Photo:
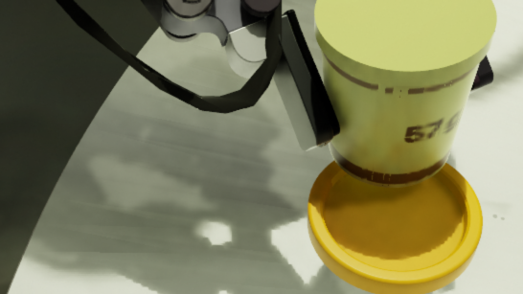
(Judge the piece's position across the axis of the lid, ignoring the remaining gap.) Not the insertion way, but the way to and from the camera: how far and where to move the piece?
23.8 mm closer to the camera

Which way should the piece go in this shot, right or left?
It should go right.

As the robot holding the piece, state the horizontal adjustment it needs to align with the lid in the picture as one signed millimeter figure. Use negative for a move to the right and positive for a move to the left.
-5.1 mm

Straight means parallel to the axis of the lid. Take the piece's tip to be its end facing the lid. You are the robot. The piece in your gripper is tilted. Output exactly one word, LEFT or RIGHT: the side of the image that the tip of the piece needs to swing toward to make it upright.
LEFT
